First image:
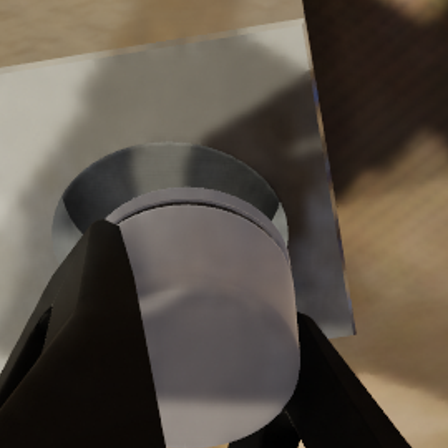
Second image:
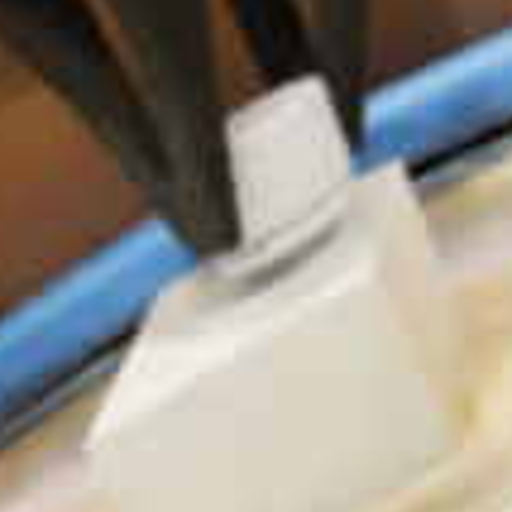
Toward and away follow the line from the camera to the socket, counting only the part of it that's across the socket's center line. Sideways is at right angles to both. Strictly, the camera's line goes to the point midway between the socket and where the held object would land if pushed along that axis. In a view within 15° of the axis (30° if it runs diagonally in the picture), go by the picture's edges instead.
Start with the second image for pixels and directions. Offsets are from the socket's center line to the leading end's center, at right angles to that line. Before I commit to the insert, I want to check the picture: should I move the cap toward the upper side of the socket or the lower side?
Move it toward the lower side in the picture.
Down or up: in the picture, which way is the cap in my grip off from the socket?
up
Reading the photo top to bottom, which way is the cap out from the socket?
Toward the top
